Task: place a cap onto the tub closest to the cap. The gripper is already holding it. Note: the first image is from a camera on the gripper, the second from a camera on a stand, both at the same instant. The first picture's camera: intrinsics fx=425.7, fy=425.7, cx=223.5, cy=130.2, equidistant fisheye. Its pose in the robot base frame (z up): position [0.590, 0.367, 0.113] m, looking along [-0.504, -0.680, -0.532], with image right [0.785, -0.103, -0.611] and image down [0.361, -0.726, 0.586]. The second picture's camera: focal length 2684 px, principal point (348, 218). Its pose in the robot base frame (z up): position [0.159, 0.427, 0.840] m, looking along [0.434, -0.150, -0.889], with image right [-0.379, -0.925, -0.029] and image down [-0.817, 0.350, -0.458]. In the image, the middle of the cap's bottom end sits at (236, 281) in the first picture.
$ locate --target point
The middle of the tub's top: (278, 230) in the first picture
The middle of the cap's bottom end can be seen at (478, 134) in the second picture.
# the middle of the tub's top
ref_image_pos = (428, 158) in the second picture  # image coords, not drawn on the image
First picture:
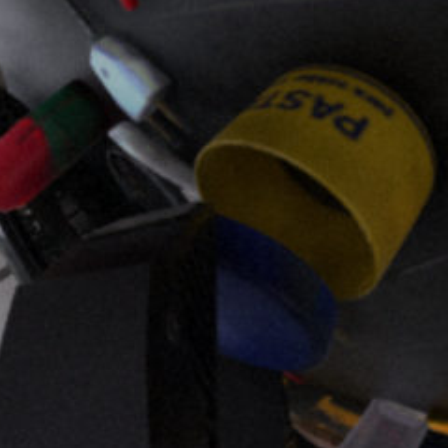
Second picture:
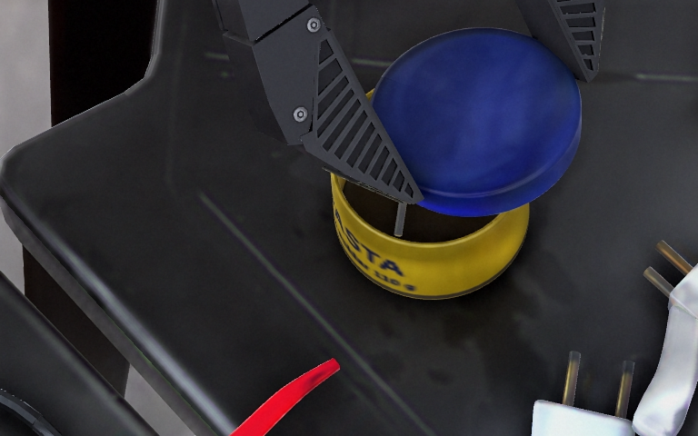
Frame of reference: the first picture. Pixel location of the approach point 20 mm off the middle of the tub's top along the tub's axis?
(237, 281)

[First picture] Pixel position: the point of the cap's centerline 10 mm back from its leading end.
(221, 307)

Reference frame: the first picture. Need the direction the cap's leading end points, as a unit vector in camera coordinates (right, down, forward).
[0.46, -0.59, 0.66]

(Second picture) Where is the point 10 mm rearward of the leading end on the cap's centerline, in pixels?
(474, 116)

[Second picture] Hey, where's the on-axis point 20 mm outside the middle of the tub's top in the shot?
(427, 129)

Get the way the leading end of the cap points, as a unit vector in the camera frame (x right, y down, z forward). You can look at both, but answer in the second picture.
[0.16, 0.58, 0.80]

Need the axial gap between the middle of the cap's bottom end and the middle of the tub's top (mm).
15 mm

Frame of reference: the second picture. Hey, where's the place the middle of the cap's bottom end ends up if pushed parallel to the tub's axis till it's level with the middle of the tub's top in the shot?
(477, 156)

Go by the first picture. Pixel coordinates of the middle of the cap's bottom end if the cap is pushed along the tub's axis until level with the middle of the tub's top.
(263, 248)

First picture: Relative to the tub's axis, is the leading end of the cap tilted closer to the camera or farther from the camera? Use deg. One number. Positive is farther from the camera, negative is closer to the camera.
7.1

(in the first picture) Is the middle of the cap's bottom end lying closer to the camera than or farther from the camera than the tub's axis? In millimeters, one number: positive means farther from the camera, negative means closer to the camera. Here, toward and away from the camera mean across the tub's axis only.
16

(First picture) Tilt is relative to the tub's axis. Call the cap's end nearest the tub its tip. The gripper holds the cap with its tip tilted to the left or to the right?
The tip is tilted to the left.

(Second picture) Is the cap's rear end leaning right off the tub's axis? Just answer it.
No

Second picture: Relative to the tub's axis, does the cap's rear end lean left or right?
Left

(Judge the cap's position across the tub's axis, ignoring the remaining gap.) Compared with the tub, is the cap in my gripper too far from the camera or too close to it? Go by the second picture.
It's too far from the camera.
